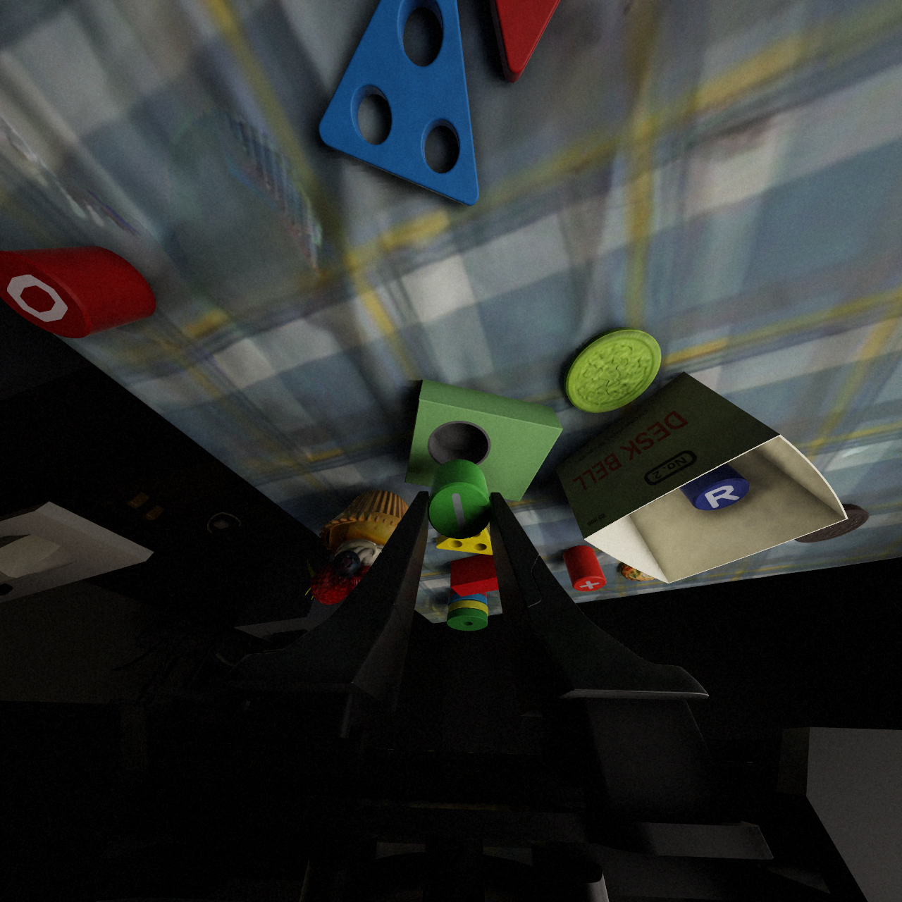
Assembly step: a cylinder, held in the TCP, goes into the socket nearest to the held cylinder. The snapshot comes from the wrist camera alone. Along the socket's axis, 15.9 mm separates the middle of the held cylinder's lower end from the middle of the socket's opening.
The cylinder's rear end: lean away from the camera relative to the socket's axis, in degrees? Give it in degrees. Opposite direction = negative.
-22
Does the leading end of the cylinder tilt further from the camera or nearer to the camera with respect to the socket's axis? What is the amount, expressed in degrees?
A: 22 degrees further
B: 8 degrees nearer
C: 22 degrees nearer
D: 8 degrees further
A
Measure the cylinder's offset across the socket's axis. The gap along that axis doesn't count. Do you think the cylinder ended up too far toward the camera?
No
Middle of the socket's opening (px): [459, 447]
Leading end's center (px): [458, 483]
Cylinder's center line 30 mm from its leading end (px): [459, 512]
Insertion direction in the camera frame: [0.02, -0.64, 0.77]
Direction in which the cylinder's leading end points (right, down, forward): [0.02, -0.31, 0.95]
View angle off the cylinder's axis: 25 degrees
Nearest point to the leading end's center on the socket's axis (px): [459, 466]
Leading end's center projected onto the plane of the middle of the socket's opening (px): [458, 463]
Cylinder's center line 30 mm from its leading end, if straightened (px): [459, 532]
